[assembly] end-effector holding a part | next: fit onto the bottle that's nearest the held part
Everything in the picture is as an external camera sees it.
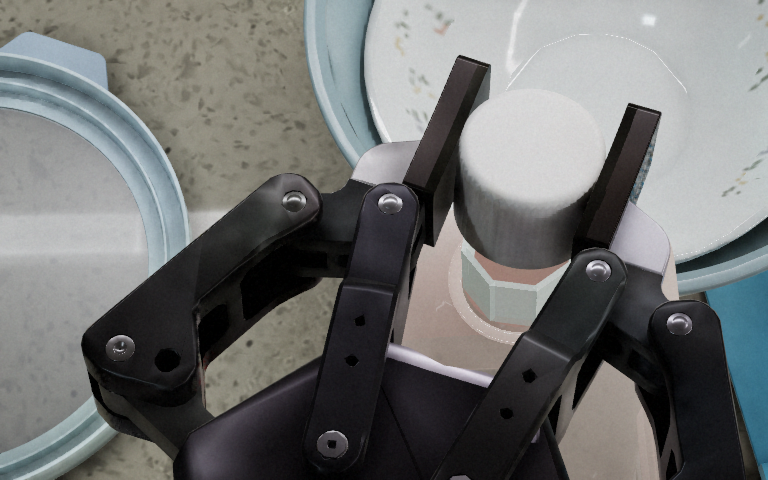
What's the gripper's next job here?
Swing the part's back end 3° left and 9° towards the camera, pivoting on its leading end. Shift the part 5 mm towards the camera. Then guide it straight on.
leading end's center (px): [526, 209]
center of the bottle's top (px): [521, 236]
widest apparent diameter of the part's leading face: 146 px
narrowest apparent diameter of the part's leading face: 120 px
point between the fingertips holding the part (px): [558, 105]
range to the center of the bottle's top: 43.2 cm
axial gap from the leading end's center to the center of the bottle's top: 4 mm
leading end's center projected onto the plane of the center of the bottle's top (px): [525, 216]
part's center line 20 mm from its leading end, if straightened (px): [526, 168]
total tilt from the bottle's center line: 9°
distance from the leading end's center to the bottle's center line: 5 mm
